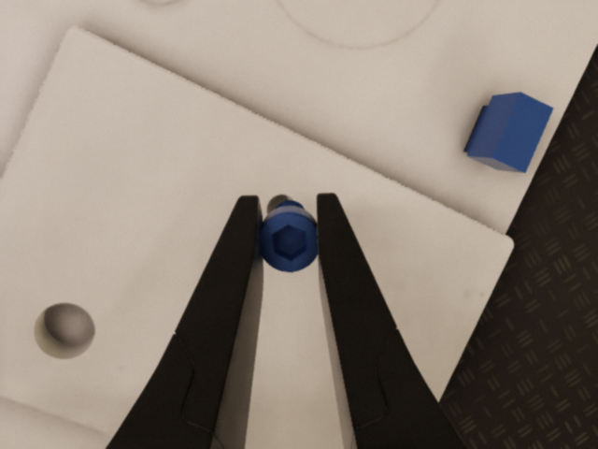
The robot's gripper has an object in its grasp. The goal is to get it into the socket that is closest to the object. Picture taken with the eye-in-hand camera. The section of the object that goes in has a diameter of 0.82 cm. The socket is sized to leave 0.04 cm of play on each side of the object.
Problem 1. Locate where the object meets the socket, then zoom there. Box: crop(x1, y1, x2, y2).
crop(220, 130, 350, 260)
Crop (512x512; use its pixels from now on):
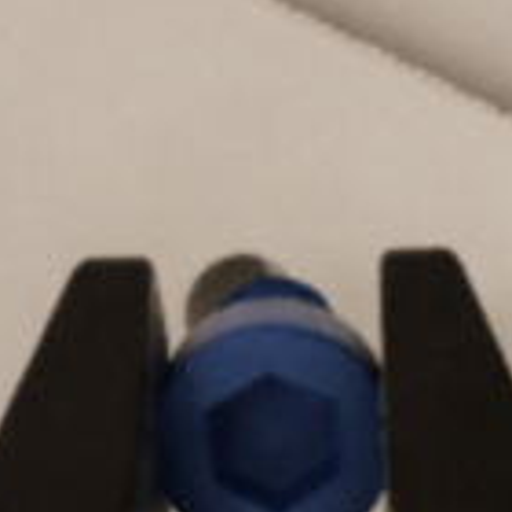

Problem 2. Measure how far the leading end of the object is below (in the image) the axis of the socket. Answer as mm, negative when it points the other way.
-2

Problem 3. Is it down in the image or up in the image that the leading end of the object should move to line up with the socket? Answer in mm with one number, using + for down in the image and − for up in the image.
2

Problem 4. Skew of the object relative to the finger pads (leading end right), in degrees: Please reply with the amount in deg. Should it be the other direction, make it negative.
-2.0

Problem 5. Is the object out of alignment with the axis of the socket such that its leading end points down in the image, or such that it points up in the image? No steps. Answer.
Up

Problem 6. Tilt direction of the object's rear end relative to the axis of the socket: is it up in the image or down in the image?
Down
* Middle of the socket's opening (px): x=243, y=313
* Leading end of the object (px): x=275, y=339
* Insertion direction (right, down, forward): [-0.17, -0.13, 0.98]
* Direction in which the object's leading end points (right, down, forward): [-0.01, -0.21, 0.98]
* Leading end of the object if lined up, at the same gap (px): x=326, y=375
